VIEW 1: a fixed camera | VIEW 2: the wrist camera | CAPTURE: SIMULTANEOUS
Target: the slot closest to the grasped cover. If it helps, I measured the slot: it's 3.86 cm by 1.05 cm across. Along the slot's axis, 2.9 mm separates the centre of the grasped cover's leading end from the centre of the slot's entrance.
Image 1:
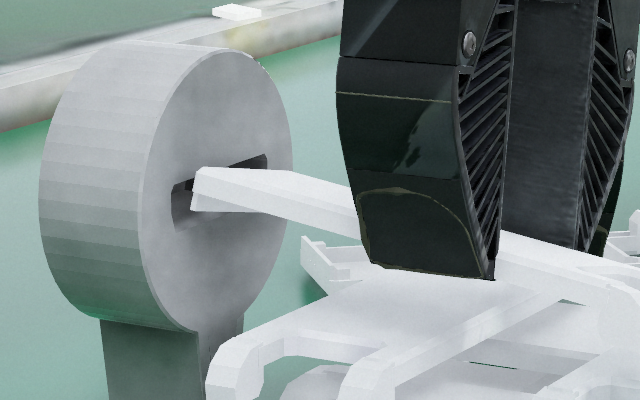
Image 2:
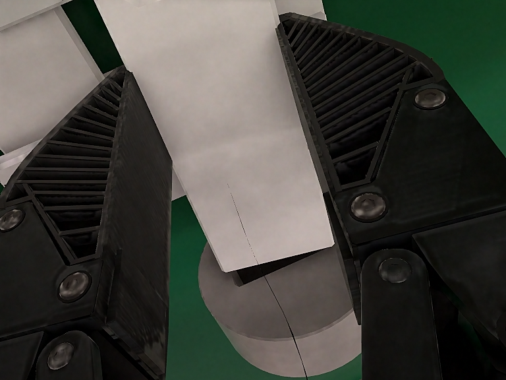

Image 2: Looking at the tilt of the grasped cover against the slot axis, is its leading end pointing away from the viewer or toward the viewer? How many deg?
toward, 7°
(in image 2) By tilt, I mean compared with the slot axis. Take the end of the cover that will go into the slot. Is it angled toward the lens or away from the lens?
Toward the lens
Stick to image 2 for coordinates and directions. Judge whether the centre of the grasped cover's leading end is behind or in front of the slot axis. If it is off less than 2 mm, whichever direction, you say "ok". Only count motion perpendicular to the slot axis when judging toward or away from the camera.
ok
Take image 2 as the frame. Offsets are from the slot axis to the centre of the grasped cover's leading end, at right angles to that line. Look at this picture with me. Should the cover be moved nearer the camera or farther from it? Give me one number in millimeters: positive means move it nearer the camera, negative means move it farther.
-0.8 mm
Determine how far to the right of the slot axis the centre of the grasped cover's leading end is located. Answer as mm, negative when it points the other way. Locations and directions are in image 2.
-2.2
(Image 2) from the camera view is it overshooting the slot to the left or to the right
to the left
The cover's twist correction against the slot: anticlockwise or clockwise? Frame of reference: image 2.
The twist correction is anticlockwise.
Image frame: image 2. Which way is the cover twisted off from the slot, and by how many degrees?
Clockwise, 12°
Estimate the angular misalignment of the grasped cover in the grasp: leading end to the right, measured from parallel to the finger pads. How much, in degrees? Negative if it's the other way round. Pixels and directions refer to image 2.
0
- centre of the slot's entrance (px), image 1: (220, 192)
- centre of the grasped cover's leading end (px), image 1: (237, 189)
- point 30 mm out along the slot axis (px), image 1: (341, 207)
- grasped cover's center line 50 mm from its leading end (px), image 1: (438, 246)
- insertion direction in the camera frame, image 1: [-0.86, -0.11, 0.49]
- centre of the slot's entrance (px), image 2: (285, 252)
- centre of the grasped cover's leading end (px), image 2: (277, 251)
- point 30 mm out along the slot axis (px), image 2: (261, 191)
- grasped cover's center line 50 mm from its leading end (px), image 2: (230, 121)
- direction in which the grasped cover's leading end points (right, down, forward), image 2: [0.28, 0.76, 0.58]
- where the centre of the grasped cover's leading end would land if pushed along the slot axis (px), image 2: (279, 256)
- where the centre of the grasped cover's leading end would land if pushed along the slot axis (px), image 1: (226, 187)
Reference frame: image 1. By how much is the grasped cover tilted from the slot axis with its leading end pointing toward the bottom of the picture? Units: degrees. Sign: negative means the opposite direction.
-7
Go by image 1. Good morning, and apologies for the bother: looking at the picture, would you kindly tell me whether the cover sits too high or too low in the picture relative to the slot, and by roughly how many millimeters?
Too high, by 1.2 mm
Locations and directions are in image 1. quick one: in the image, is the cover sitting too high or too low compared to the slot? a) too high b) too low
a
